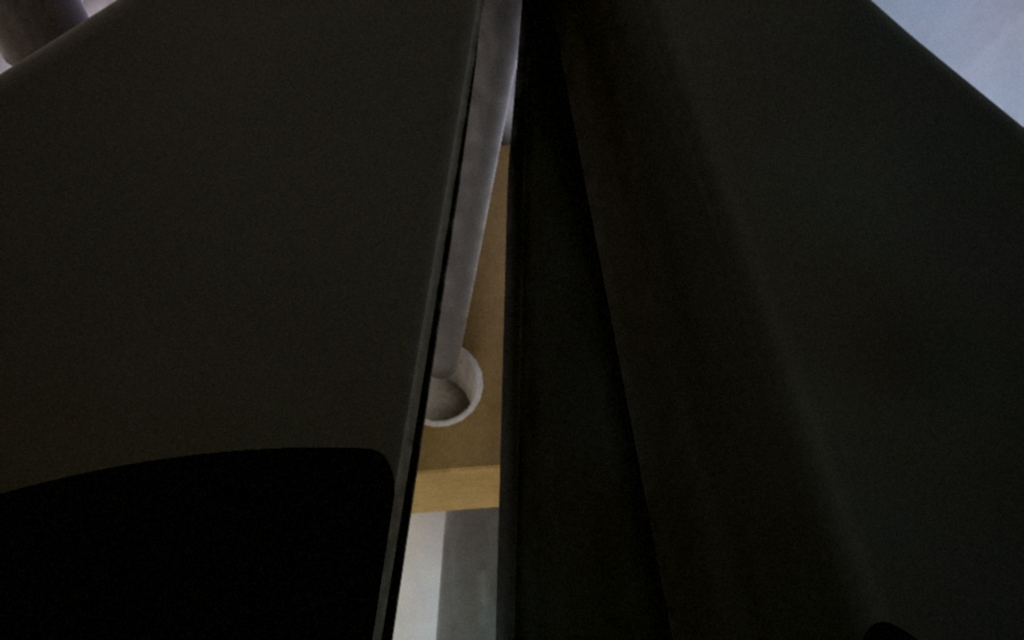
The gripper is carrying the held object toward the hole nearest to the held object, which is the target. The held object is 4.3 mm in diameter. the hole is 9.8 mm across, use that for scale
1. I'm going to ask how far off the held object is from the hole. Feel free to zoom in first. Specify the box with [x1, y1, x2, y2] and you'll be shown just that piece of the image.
[340, 250, 560, 470]
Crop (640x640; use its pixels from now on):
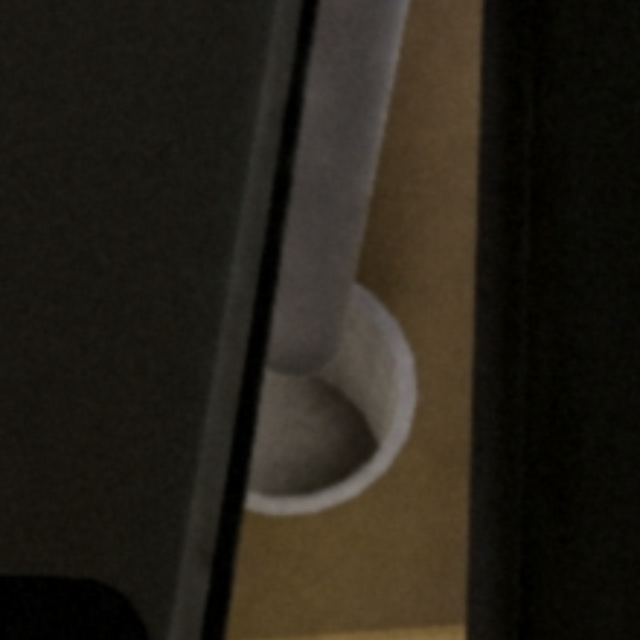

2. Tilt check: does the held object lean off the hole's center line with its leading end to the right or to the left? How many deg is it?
1° left
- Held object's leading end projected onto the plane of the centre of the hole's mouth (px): [292, 334]

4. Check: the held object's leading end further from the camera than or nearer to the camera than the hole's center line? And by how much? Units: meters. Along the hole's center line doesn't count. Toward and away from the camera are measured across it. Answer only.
0.0023 m further
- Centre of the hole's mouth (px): [282, 385]
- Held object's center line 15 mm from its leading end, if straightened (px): [307, 191]
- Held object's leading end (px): [292, 327]
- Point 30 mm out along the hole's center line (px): [312, 93]
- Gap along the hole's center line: 0.0009 m

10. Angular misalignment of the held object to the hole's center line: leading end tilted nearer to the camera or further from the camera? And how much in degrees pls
1° nearer

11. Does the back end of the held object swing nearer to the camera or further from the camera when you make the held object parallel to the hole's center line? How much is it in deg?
1° nearer
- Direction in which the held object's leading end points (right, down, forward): [-0.11, 0.40, 0.91]
